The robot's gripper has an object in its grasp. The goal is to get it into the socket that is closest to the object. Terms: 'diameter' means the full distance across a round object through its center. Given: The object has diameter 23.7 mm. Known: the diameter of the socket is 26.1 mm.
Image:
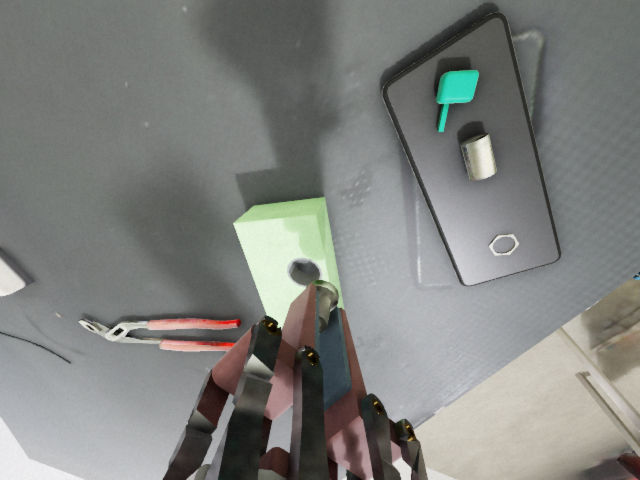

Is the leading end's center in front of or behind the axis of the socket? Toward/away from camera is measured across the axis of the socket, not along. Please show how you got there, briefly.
Leading end at [322, 293], socket at [304, 273]
Gap along the axis ≈ 28.7 mm
Pushed straight in, it lands at [327, 270]
Its miss has a component of 9.8 px toward the viewer
Scale that way ≈ 0.99 px/mm
Offset = 9.8 / 0.99 = 9.9 mm
So: In front

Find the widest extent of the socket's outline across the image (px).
32 px

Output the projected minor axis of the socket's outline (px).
25 px

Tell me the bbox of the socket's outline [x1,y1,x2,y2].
[289, 259, 319, 285]

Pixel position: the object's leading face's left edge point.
[305, 288]

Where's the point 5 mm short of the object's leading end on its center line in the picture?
[320, 298]

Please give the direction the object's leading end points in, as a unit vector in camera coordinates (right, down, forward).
[0.19, -0.46, 0.87]

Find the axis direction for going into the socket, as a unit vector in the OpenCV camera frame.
[0.17, -0.47, 0.87]

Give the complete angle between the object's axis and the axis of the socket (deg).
1°
